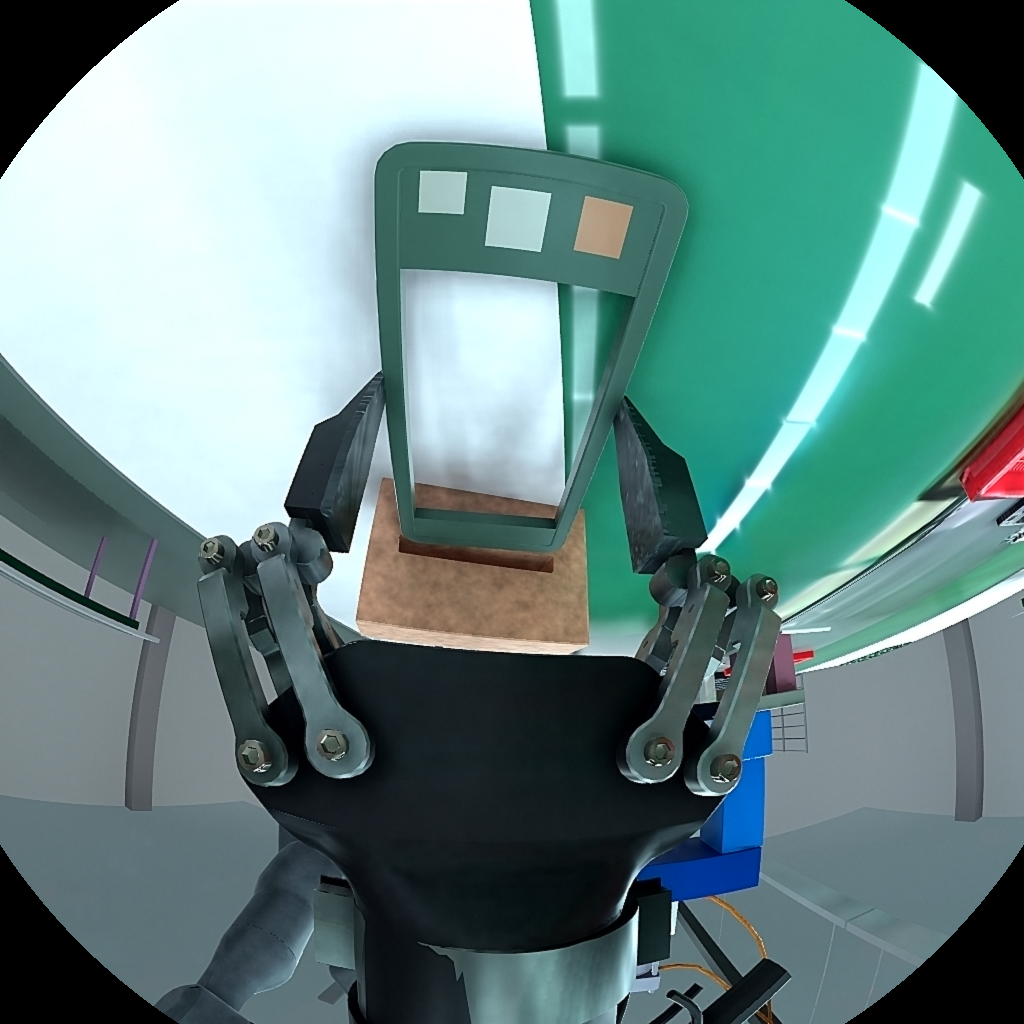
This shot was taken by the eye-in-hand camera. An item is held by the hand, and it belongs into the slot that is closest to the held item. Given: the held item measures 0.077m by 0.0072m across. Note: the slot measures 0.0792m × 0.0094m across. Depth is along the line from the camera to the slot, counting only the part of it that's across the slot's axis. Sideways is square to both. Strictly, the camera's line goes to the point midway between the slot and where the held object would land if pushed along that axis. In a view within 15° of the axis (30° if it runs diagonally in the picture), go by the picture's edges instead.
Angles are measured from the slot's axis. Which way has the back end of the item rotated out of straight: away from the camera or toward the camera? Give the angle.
Away from the camera, 5°

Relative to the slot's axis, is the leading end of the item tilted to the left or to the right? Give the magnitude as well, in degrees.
Right, 11 deg

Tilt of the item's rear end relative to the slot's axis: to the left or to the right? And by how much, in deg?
Left, 11 deg

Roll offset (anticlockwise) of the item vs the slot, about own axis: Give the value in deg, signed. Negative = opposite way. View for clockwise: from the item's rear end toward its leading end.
0

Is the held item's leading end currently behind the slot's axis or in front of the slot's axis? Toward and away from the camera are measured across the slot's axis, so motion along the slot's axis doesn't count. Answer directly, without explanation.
Behind
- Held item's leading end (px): (482, 542)
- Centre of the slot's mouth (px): (477, 554)
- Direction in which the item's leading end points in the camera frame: [-0.13, 0.60, 0.79]
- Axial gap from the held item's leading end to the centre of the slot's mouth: 0.67 cm
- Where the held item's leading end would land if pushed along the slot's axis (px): (479, 548)
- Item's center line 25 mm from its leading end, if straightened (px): (493, 520)
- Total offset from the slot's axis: 0.38 cm
